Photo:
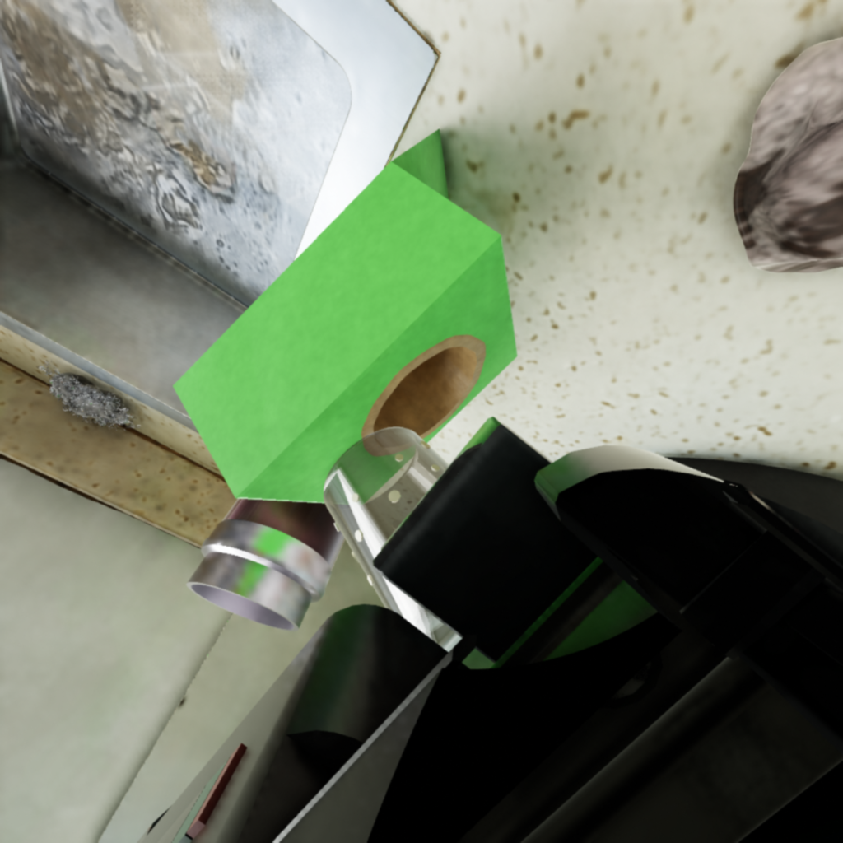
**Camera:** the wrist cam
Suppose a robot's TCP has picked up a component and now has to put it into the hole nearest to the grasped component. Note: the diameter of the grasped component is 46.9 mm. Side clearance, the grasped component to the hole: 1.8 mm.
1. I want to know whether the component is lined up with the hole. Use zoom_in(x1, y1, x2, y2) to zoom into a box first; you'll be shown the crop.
zoom_in(160, 250, 540, 630)
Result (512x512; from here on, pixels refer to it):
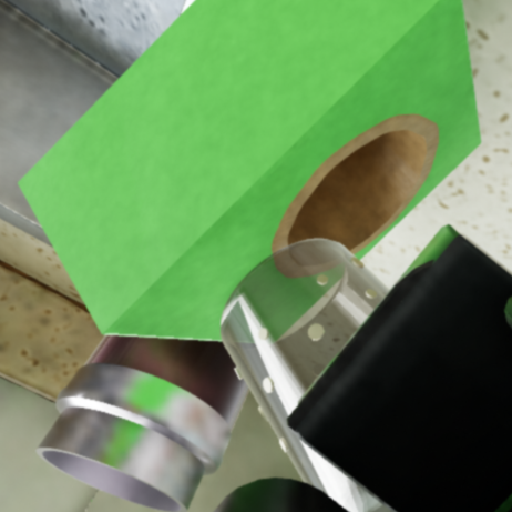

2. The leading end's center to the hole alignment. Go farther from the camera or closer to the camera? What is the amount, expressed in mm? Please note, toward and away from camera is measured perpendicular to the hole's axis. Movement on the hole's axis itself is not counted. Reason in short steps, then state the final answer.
Leading end at (287, 295), hole at (360, 203)
Gap along the axis ≈ 4.3 mm
Pushed straight in, it lands at (279, 285)
Its miss has a component of 8.0 px farther from the camera
Scale that way ≈ 1.43 px/mm
Offset = 8.0 / 1.43 = 5.6 mm
So: Closer, 5.6 mm

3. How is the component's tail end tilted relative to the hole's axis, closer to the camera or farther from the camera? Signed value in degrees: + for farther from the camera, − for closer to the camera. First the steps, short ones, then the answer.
If it were straight, the component would be seen about 68° from end-on
It's seen about 58° from end-on
Its tail end leans 68 - 58 = 10° closer to the camera, so its leading end points farther from the camera
So: -10

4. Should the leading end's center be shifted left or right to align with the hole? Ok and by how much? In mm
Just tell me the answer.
Right, 33.0 mm
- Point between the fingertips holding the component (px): (398, 427)
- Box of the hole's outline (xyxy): [288, 130, 426, 265]
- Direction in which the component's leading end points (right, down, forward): [-0.60, -0.59, 0.53]
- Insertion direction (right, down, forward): [-0.63, -0.68, 0.39]
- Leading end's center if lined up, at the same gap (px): (370, 213)
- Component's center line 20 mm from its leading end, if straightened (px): (330, 349)
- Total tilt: 10°
